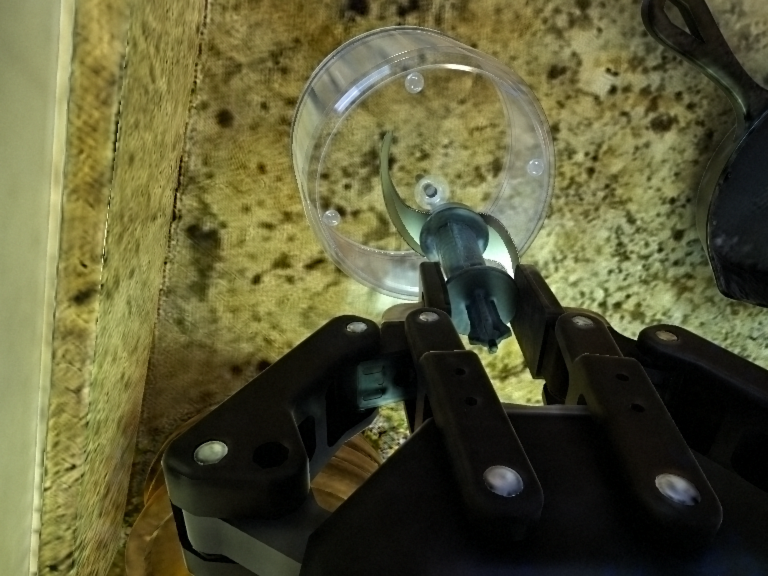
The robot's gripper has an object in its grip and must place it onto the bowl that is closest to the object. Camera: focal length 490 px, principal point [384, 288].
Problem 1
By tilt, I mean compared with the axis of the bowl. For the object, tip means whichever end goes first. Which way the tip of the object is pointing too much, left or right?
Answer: It points too much to the right.

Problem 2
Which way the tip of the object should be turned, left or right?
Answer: It should be turned to the left.

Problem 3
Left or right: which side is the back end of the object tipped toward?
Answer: Left

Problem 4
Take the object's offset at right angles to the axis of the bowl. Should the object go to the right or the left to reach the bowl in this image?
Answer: The left

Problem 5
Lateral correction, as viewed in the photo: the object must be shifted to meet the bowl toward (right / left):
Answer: Left

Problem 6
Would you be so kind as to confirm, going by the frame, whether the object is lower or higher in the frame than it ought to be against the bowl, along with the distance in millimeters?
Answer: Lower, 14.5 mm

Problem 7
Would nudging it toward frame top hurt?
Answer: No

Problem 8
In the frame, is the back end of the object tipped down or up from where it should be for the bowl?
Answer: down

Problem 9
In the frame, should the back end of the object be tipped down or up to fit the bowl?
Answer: up
